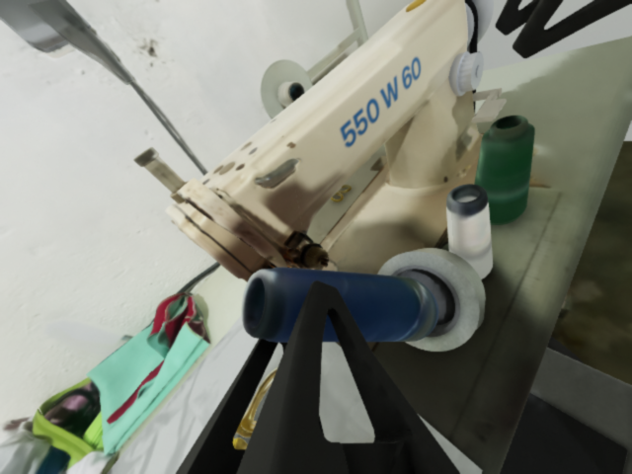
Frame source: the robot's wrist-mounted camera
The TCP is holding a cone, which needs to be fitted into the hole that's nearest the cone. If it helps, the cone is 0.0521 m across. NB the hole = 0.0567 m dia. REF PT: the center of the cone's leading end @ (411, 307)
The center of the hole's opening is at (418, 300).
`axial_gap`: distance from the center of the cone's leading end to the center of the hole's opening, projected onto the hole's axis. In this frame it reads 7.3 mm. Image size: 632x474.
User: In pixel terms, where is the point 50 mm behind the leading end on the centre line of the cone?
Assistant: (377, 306)
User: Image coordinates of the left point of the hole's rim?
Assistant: (388, 293)
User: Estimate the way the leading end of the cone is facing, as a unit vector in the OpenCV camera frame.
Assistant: [0.77, 0.21, 0.60]
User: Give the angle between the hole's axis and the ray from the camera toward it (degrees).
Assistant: 24 deg
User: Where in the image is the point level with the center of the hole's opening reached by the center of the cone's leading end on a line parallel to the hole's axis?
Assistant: (414, 305)
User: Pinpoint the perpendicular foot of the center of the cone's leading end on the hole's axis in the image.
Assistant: (415, 302)
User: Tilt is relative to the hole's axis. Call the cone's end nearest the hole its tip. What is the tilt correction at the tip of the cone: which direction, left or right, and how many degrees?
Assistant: Left, 10°
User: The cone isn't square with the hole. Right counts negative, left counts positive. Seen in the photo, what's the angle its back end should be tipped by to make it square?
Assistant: -10°
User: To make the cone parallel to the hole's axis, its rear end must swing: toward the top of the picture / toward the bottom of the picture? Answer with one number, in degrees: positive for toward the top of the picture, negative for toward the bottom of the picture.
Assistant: -14
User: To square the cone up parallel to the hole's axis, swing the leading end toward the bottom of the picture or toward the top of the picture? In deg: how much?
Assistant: up, 14 deg
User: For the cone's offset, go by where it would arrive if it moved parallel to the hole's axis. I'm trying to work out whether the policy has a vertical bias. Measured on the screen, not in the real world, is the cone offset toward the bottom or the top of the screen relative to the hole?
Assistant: Bottom
